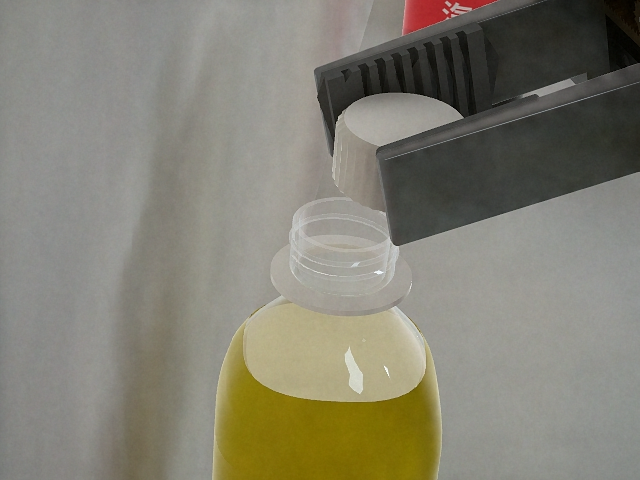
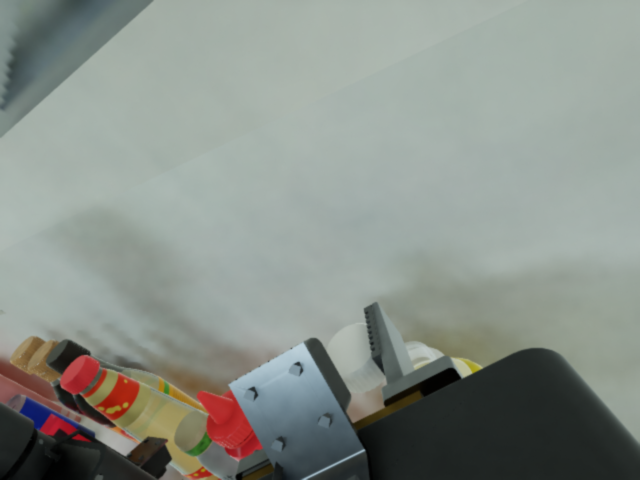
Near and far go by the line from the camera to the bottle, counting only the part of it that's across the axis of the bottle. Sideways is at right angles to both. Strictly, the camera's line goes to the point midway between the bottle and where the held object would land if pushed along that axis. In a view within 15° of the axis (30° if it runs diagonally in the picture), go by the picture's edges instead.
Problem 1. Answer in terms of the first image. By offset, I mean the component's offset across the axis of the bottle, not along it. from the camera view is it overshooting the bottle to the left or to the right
to the right
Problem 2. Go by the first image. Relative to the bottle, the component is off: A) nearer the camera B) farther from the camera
A
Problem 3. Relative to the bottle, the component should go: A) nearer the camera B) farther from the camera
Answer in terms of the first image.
B
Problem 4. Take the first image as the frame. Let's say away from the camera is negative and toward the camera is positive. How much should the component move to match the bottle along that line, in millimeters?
-13 mm
